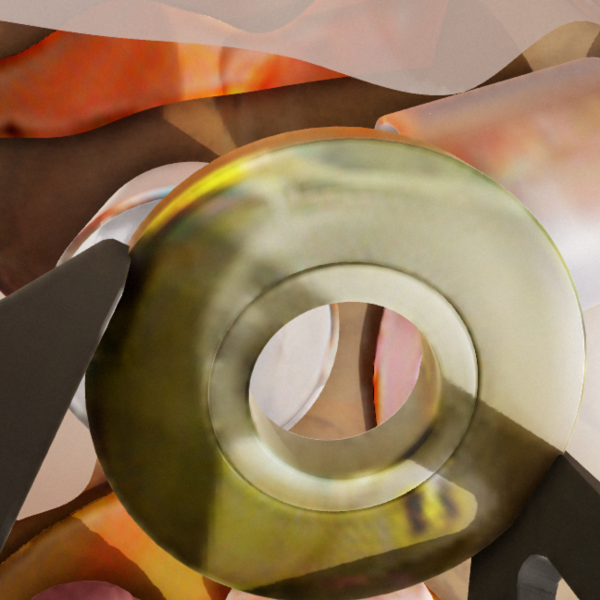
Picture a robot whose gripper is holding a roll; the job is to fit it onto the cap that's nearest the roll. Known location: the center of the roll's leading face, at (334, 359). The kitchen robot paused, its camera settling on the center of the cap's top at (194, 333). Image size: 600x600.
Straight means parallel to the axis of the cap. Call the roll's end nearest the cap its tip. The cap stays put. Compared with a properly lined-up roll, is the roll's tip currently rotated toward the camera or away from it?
The tip is rotated 2° toward the camera.
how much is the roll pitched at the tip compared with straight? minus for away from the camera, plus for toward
+2°
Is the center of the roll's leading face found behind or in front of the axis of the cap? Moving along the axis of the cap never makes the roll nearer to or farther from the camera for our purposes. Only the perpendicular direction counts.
In front
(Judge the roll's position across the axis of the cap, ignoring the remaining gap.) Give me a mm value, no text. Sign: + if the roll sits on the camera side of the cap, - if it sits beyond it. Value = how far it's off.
1.1
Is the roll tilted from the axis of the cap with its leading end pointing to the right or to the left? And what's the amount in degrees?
Right, 1 degree
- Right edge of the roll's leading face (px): (556, 316)
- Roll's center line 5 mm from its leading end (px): (340, 376)
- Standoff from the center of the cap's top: 21.9 mm
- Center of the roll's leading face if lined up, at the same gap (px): (193, 395)
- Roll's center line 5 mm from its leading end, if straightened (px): (340, 374)
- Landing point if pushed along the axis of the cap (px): (311, 304)
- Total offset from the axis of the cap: 17.9 mm
